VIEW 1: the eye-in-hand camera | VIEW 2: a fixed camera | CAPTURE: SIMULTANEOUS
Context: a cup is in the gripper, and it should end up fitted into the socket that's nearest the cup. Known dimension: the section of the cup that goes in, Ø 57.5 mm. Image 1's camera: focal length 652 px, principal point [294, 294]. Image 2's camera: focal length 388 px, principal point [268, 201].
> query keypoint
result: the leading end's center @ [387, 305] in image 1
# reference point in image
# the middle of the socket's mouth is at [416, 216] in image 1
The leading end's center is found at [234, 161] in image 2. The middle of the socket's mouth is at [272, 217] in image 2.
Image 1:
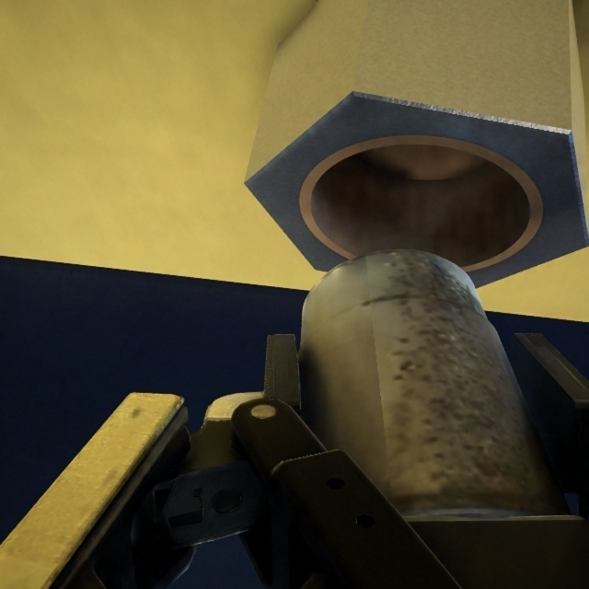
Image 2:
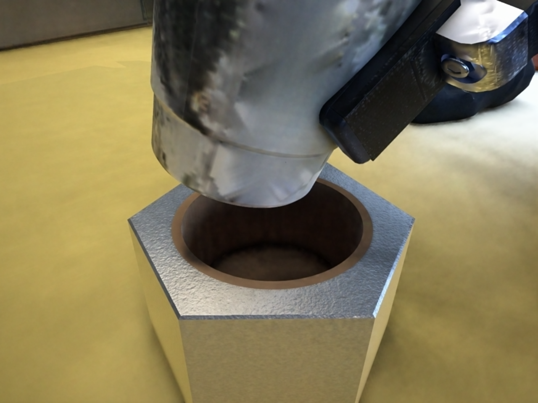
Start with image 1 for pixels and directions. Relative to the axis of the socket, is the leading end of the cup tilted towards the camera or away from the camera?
away
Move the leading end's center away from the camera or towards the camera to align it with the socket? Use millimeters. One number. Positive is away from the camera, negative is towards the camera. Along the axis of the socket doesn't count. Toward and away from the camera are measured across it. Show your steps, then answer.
Image 1: leading end at [387, 305], socket at [416, 216]
Image 2: leading end at [234, 161], socket at [272, 217]
Let g be the gap along the axis, d the offset away from image 1's camera, and s the offset to the right in image 1
s ≈ -5.2 mm
In image 1 it looks 25.4 mm out along the axis: 0.83 g + 0.56 d + 0.01 s = 25.4
In image 2 it looks 16.9 mm out along the axis: 0.81 g - 0.39 d - 0.43 s = 16.9
Solving: g = 23.3 mm, d = 10.9 mm
Answer: -10.9
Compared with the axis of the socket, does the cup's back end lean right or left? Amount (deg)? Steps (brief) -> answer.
Leading end at [387, 305]
50 mm back along its center line: [412, 473]
If it were straight, that would be at [366, 485]
The difference has a component of 43.4 px right
At about 4.23 px/mm, that's 43.4 / 4.23 = 10.3 mm
Its back end leans asin(10.3 / 50) = 12° that way, so its leading end points left
Answer: right, 12°
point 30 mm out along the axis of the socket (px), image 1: [406, 312]
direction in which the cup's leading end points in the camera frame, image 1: [-0.02, -0.77, 0.64]
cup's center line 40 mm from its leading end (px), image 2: [276, 24]
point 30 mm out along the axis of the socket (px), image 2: [274, 136]
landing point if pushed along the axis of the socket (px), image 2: [237, 223]
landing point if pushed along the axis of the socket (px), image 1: [395, 235]
